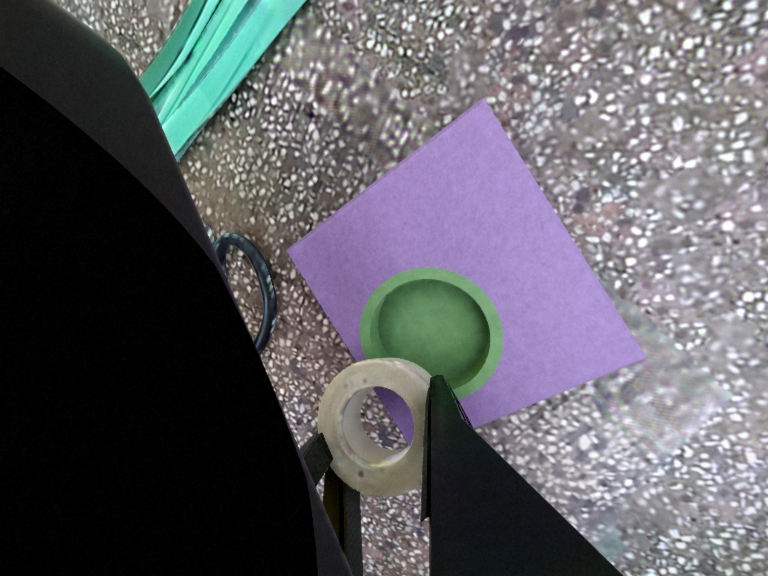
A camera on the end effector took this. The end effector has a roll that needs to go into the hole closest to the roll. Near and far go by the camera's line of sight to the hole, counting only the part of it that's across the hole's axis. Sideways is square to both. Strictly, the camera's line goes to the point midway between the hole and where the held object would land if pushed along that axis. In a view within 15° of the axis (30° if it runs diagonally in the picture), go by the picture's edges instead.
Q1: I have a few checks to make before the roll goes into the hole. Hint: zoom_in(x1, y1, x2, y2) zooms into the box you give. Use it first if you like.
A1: zoom_in(200, 166, 610, 576)
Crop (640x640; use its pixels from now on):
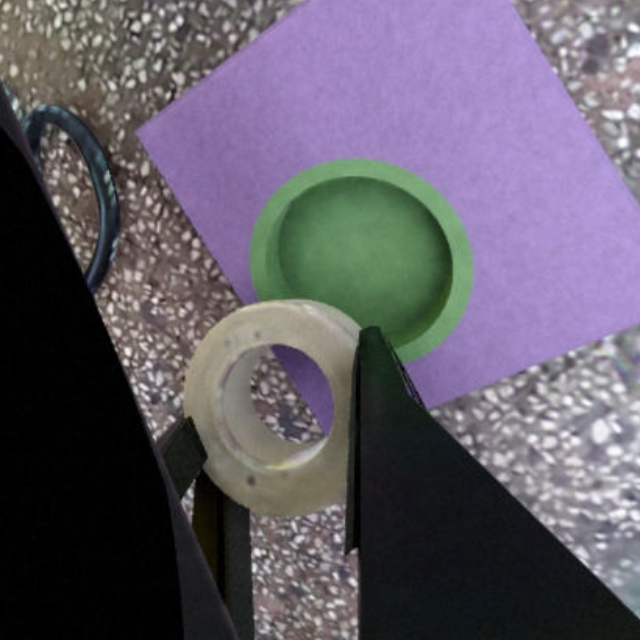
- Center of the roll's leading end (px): (299, 388)
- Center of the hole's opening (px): (354, 267)
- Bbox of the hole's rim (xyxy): [265, 176, 453, 353]
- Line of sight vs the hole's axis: 20.4°
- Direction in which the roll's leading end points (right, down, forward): [0.30, 0.19, 0.94]
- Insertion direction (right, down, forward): [0.27, -0.17, 0.95]
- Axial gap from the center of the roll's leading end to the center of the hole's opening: 9 mm
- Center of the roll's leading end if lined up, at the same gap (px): (348, 280)
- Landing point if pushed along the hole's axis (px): (308, 368)

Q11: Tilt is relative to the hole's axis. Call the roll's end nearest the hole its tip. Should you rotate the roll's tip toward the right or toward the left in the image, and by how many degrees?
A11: Toward the left, 9.7°

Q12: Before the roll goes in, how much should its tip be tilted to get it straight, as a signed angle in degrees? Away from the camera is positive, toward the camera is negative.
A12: -18.4°

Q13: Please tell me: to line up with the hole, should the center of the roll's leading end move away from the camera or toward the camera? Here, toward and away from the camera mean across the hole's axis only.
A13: Toward

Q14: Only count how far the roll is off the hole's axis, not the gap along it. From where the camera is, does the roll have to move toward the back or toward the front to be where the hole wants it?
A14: front
